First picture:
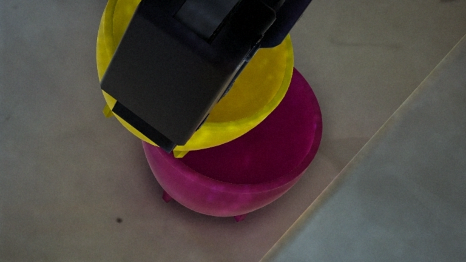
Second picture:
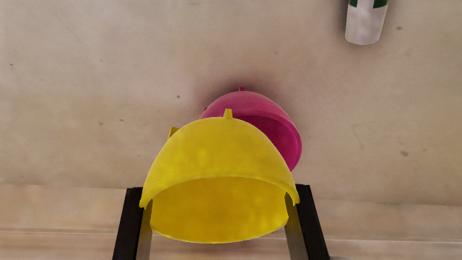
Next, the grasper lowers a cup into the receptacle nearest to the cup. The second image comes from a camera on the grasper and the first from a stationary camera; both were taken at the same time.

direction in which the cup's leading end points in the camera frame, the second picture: [-0.06, -0.76, 0.65]
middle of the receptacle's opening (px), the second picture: (246, 157)
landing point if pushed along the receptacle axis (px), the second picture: (216, 128)
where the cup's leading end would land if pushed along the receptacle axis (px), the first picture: (158, 111)
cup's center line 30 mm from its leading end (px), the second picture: (220, 204)
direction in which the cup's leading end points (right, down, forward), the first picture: [-0.36, 0.45, 0.82]
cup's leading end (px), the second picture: (217, 142)
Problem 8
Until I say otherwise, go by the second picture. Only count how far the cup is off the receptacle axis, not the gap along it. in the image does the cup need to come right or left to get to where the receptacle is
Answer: right
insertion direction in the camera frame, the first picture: [-0.22, 0.54, 0.81]
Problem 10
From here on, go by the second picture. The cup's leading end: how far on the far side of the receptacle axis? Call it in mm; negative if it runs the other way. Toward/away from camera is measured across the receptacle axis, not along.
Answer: -21.3
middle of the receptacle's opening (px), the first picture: (234, 111)
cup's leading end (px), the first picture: (164, 94)
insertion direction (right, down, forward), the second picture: [-0.07, -0.64, 0.77]
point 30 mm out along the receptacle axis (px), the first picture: (255, 56)
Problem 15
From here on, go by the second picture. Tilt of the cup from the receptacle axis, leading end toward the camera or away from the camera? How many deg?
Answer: toward, 10°
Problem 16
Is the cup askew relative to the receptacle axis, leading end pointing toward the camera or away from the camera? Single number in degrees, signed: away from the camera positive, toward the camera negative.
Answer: -10
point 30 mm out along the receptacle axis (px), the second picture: (253, 205)
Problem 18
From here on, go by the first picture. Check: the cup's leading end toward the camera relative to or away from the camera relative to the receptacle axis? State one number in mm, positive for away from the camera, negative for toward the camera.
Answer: -10.3
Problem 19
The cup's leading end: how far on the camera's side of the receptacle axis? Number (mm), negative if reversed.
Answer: 10.3
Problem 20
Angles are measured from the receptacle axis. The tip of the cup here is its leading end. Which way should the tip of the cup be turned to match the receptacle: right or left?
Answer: Right
